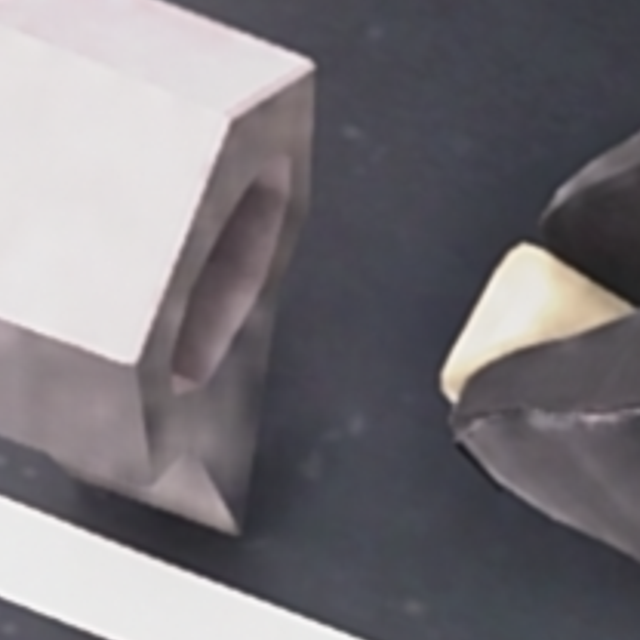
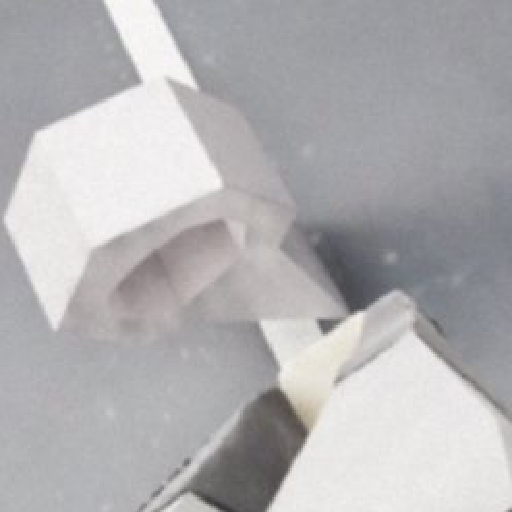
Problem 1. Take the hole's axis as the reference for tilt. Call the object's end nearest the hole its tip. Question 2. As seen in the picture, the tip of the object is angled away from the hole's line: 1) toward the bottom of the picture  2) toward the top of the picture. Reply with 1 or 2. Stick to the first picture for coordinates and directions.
2
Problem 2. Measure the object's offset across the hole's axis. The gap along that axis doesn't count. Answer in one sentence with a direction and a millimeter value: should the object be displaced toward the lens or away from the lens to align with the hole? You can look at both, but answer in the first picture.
It should be displaced 11.4 mm toward the lens.
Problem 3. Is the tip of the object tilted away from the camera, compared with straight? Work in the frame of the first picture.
No
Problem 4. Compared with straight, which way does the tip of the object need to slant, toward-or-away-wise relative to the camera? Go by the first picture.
Away from the camera
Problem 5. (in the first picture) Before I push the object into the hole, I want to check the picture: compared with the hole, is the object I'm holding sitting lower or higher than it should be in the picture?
higher
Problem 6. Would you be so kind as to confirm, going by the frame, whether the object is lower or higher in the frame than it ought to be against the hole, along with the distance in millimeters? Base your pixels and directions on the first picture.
Higher, 4.0 mm
